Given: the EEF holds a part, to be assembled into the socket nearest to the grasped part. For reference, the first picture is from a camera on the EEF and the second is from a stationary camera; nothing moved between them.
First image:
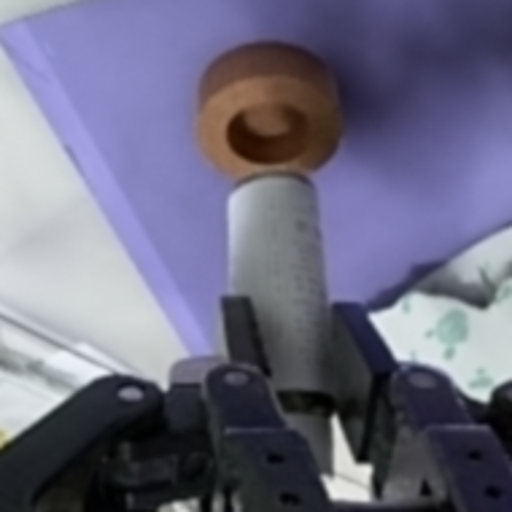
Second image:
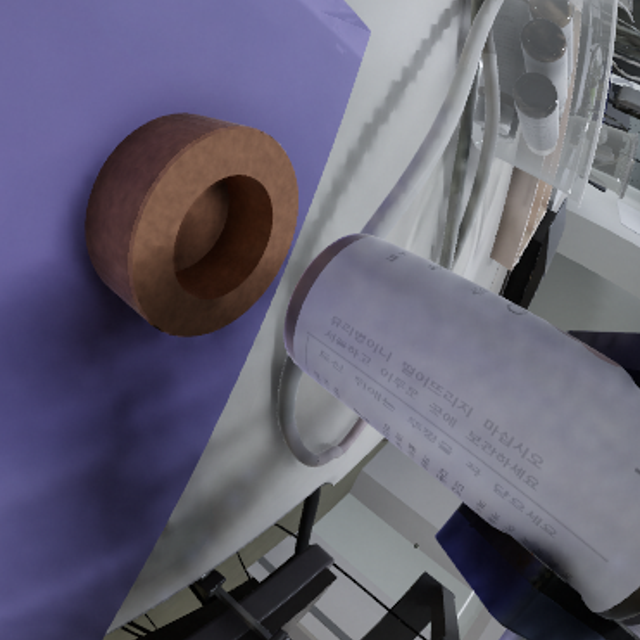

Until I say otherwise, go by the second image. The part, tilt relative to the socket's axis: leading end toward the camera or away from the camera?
away

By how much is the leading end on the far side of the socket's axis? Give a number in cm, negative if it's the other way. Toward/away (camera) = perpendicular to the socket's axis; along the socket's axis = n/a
0.20

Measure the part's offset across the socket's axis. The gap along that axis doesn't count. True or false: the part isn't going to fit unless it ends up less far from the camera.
True

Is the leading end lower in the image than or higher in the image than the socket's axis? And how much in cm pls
lower, 0.02 cm
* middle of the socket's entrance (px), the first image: [269, 134]
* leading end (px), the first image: [273, 191]
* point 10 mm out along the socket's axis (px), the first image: [270, 159]
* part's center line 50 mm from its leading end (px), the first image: [283, 373]
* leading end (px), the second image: [333, 299]
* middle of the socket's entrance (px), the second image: [227, 239]
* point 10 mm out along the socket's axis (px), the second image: [265, 260]
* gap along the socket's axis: 2.41 cm
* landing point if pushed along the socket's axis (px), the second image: [232, 243]
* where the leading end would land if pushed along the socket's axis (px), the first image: [269, 129]

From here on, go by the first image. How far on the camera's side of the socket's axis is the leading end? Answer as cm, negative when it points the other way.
0.20

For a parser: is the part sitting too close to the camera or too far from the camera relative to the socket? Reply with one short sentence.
It is too close to the camera.
